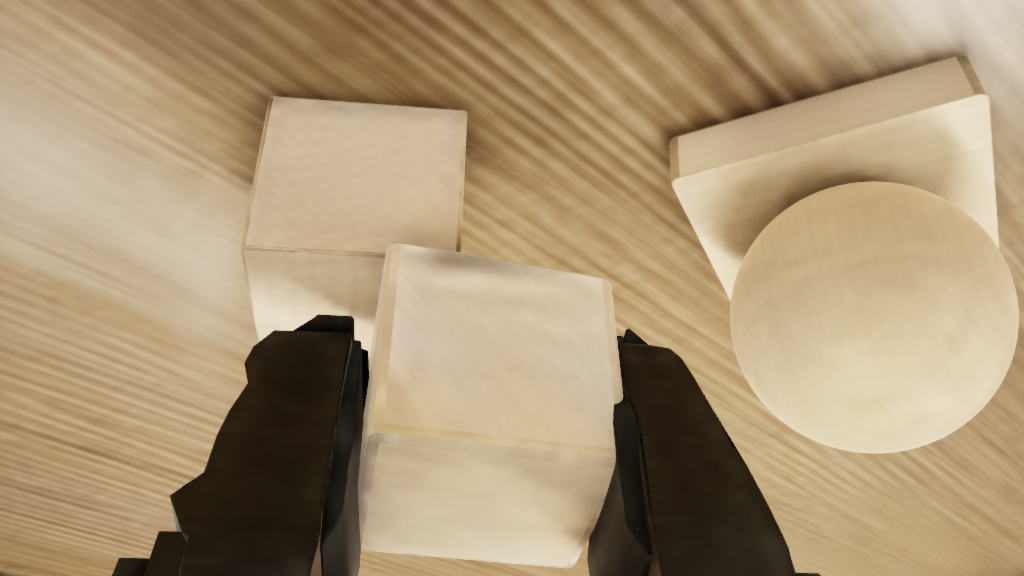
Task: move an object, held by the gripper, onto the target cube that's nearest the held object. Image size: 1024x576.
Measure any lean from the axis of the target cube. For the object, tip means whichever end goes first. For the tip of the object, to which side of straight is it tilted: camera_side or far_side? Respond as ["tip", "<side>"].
["tip", "far_side"]
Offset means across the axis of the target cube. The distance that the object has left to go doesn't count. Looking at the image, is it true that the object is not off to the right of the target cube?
No
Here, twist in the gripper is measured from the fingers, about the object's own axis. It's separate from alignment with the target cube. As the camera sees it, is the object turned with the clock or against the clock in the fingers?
with
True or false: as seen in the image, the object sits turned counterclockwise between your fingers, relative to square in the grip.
False
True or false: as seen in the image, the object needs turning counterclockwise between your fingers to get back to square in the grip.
True
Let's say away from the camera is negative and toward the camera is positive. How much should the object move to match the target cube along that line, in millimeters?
-7 mm
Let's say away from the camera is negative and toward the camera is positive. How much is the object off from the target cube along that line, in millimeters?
+7 mm
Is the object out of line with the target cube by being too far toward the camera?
Yes
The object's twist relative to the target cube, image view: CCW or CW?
CW
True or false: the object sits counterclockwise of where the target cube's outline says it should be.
False.
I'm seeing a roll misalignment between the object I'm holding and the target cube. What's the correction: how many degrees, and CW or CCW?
6.7° CCW
